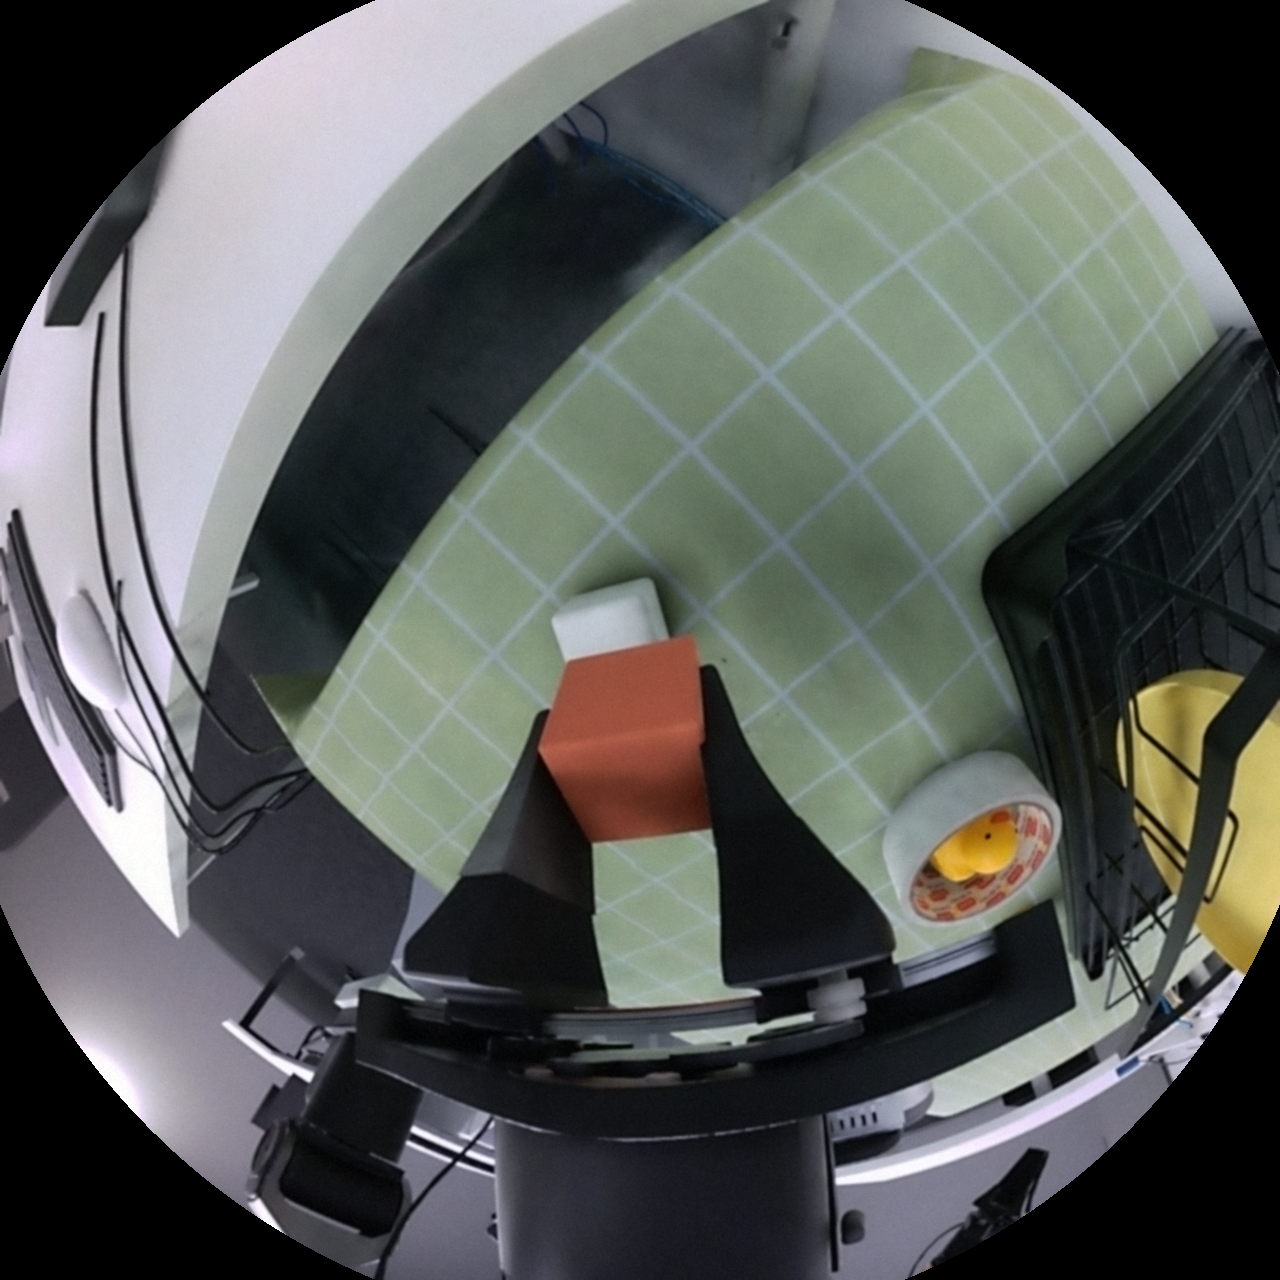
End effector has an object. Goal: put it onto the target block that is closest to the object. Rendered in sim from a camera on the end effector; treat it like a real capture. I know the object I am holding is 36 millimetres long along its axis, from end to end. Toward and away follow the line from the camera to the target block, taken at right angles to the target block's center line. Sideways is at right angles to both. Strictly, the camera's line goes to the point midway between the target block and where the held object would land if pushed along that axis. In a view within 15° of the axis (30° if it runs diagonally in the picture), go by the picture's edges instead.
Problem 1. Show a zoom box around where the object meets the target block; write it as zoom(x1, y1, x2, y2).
zoom(450, 520, 780, 850)
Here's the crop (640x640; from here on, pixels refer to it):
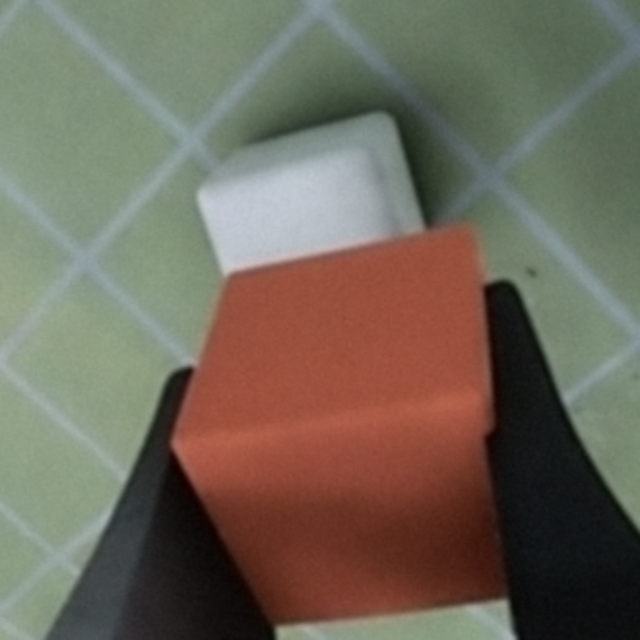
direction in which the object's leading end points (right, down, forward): [0.05, -0.50, 0.86]
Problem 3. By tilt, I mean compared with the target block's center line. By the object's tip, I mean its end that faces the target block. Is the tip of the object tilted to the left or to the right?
The tip is tilted to the left.
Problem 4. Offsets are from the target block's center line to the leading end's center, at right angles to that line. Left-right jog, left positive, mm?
16.3 mm
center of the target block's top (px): [305, 252]
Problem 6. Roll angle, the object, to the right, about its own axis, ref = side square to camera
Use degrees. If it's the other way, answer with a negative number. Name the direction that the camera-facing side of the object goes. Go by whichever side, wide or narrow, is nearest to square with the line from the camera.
-18
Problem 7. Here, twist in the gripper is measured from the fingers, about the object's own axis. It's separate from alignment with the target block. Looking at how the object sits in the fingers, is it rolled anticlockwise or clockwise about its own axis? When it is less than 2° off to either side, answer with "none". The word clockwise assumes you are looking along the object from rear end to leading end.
clockwise
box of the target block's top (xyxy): [193, 146, 418, 347]
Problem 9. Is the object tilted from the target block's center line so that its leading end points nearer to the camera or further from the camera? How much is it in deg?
nearer, 7°
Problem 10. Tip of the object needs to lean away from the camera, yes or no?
Yes
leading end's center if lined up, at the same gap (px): [267, 323]
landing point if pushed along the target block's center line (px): [400, 270]
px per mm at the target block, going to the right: 5.7
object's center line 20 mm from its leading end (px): [372, 439]
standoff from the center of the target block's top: 28.4 mm
